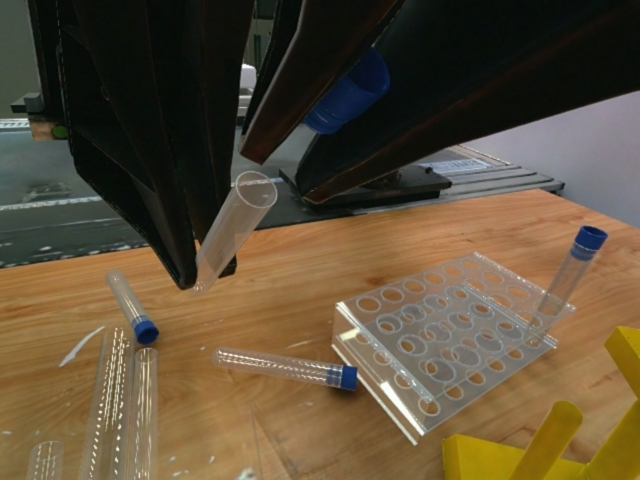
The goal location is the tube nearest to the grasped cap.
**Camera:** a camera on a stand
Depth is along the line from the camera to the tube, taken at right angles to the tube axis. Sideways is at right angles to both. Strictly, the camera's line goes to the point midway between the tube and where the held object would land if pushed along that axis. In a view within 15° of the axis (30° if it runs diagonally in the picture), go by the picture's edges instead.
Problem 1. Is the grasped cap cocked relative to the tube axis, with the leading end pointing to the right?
No

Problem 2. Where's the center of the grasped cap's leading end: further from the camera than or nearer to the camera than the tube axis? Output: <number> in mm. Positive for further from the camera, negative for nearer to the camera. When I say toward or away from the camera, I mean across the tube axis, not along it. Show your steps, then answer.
Leading end at [316, 115], tube at [257, 189]
Gap along the axis ≈ 28.8 mm
Pushed straight in, it lands at [268, 186]
Its miss has a component of 8.0 px further from the camera
Scale that way ≈ 2.68 px/mm
Offset = 8.0 / 2.68 = 3.0 mm
=> 3.0

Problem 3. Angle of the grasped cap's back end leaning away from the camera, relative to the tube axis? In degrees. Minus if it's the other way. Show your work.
Leading end at [316, 115]
10 mm back along its center line: [342, 87]
If it were straight, that would be at [340, 79]
The difference has a component of 3.9 px nearer to the camera
At about 2.6 px/mm, that's 3.9 / 2.6 = 1.5 mm
Its back end leans asin(1.5 / 10) = 9° that way, so its leading end points further from the camera
=> -9

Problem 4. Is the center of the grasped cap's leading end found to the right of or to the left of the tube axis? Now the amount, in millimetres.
Right, 2.1 mm

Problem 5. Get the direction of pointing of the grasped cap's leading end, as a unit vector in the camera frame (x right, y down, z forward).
[-0.53, 0.26, 0.81]
